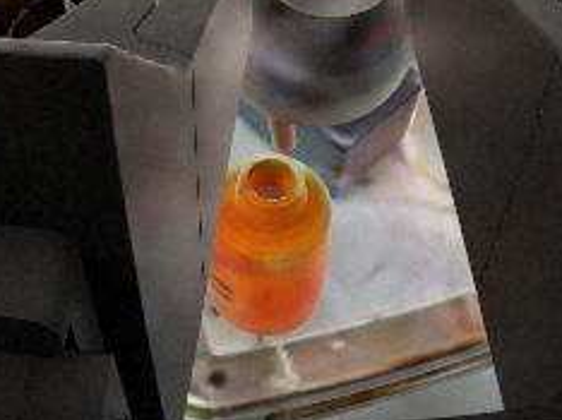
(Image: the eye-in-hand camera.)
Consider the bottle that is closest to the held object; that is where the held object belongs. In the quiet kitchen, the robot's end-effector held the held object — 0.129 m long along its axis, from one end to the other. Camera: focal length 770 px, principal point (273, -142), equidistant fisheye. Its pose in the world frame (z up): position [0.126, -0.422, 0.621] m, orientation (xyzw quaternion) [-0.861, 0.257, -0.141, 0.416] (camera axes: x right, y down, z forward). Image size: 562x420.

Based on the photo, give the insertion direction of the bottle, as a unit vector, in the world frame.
[0.00, 0.00, -1.00]

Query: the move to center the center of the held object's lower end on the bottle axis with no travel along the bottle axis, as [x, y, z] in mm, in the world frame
[-2.2, 1.9, 0.0]

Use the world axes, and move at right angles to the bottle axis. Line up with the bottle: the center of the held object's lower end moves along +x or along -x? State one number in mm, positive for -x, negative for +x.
+2.2

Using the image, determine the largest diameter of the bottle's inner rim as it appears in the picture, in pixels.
47 px

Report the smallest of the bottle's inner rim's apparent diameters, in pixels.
40 px

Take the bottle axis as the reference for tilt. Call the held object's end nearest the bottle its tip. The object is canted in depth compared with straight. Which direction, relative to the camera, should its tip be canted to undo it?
Toward the camera

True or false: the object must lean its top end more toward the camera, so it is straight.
False

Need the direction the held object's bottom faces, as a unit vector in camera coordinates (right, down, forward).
[-0.03, 0.58, 0.82]

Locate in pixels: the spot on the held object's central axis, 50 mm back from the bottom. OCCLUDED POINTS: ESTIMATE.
(293, 88)

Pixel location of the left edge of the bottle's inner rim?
(247, 177)

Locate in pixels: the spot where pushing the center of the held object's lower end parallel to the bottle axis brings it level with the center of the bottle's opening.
(281, 180)

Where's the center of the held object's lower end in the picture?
(284, 141)

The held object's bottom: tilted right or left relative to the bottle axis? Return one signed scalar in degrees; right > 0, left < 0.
-1.2

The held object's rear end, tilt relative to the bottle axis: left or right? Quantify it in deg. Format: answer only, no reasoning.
right, 1.2°

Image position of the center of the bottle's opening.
(271, 179)

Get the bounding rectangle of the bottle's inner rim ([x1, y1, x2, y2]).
[248, 159, 295, 199]

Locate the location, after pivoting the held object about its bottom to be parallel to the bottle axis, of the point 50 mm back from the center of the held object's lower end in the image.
(292, 33)
